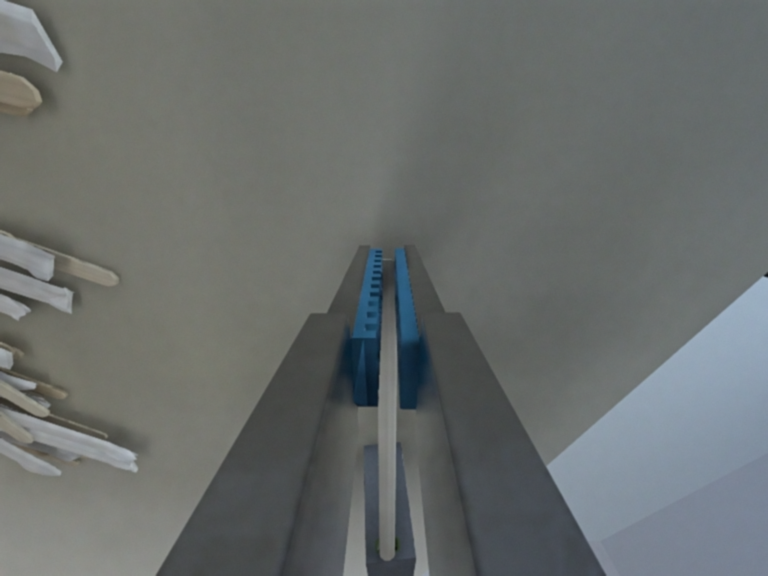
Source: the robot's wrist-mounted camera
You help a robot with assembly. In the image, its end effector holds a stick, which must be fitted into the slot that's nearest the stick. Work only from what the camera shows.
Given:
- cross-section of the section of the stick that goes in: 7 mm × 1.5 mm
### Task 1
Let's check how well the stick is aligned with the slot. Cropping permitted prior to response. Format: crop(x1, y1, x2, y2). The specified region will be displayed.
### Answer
crop(330, 476, 430, 576)
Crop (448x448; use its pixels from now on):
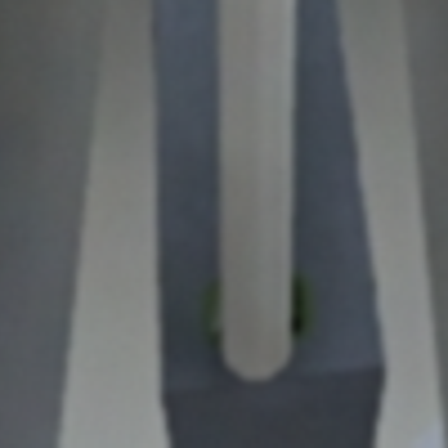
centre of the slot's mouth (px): (258, 309)
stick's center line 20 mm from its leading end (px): (256, 230)
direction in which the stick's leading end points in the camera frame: [0.00, 0.97, 0.26]
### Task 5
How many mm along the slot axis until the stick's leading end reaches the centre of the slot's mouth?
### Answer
Unclear from nearly end-on: roughly 0 to 11 mm. A look from the side would settle it.
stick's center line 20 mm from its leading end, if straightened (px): (254, 308)
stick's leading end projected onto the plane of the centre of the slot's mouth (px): (256, 383)
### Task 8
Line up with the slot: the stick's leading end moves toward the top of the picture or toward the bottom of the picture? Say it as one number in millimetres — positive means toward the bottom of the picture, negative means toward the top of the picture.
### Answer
-5.8
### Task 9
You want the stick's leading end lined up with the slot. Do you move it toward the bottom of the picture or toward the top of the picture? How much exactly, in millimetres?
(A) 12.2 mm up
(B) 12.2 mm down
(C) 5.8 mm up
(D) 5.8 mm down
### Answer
C
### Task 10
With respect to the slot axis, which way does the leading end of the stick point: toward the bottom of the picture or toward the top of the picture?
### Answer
down
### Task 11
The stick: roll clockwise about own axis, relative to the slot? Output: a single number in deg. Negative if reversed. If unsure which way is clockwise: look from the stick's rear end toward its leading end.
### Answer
5
